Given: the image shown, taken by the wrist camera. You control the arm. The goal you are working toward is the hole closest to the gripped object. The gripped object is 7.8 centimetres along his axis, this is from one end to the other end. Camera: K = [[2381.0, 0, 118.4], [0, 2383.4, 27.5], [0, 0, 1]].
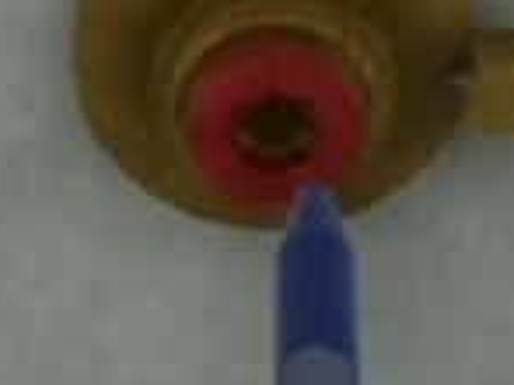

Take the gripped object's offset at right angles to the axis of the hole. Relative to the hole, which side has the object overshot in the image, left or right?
Right
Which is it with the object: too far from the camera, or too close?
Too far from the camera, 2.0 mm.
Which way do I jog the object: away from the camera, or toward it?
toward
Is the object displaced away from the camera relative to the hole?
Yes
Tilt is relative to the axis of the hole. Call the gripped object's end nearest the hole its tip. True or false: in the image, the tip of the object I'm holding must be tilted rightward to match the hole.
False
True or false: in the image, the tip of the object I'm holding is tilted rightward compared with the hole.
True
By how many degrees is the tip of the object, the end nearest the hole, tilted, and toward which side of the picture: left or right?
2° to the right
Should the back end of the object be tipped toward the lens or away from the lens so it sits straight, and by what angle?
Toward the lens, 5°
